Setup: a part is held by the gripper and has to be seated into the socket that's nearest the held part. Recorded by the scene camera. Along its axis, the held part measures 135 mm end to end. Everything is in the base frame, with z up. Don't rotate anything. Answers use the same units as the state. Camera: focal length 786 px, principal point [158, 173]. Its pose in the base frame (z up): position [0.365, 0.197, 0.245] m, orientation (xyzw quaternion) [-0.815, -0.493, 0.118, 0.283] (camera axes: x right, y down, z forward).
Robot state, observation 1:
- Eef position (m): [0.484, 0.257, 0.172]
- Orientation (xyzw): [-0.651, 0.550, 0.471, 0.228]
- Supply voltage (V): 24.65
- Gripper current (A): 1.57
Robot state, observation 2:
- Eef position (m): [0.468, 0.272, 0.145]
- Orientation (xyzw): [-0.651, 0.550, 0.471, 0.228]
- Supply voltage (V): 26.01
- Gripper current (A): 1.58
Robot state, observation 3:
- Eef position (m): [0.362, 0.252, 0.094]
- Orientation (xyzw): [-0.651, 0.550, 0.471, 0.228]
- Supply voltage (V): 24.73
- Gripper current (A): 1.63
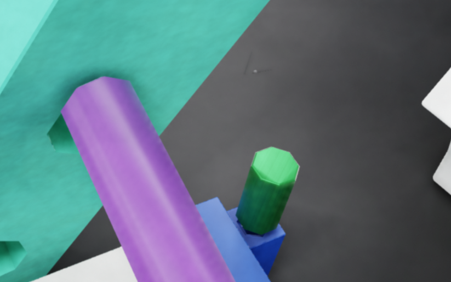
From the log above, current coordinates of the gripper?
[0.362, 0.252, 0.094]

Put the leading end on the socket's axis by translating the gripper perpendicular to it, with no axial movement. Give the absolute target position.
[0.362, 0.251, 0.081]

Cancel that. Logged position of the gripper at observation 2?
[0.468, 0.272, 0.145]

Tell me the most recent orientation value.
[-0.651, 0.550, 0.471, 0.228]
